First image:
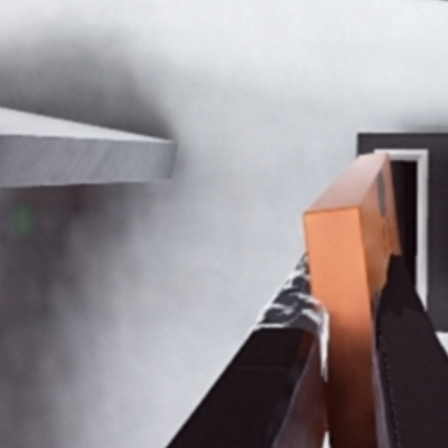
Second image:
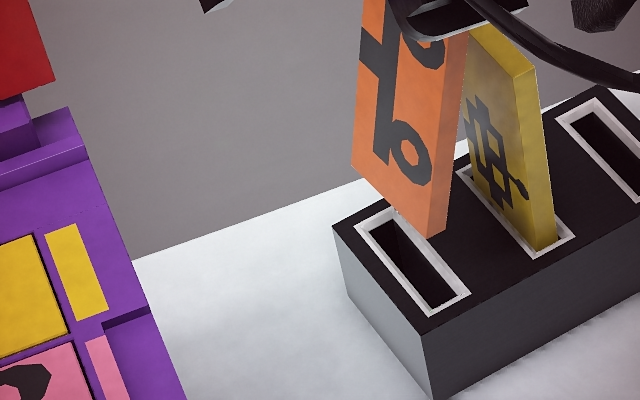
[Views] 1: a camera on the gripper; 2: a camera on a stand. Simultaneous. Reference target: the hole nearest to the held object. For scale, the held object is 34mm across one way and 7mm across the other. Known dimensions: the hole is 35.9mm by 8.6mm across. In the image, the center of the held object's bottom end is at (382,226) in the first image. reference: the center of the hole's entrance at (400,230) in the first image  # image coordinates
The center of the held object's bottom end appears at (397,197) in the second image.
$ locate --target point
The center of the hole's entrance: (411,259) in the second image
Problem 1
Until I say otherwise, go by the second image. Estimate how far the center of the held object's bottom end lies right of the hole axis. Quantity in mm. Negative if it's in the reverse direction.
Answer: -0.3
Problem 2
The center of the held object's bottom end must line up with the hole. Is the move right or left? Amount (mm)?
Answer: 0.3 mm right
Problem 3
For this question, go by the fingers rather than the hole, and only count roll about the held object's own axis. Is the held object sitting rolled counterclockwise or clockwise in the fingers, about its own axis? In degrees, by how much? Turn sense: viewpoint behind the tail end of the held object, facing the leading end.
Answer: 8° counterclockwise
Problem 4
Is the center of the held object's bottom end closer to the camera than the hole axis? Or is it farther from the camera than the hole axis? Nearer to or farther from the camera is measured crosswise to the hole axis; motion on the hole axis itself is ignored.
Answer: Farther
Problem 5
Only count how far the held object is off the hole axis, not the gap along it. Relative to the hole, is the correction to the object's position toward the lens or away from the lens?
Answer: Toward the lens
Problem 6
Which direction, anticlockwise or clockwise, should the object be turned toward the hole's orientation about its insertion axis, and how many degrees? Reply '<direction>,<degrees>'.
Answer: clockwise,7
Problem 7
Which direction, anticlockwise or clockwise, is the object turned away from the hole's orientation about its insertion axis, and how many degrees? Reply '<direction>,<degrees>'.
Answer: anticlockwise,7
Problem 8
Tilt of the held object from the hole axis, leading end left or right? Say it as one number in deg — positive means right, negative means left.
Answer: -12
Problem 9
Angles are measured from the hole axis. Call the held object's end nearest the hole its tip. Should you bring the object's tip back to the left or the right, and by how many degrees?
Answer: The right, 12°
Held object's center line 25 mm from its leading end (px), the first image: (376,247)
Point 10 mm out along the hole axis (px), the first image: (391,233)
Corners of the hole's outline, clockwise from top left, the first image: (381,156), (421,156), (419,306), (379,304)
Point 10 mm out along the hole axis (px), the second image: (406,235)
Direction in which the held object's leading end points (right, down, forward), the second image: [-0.04, 0.69, 0.72]
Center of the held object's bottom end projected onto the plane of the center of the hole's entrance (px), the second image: (408,252)
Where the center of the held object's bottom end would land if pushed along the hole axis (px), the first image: (402,219)
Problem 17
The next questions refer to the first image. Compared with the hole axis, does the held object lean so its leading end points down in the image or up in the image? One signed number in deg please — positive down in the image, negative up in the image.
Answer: -5
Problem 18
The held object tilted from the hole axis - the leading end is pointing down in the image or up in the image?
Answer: Up
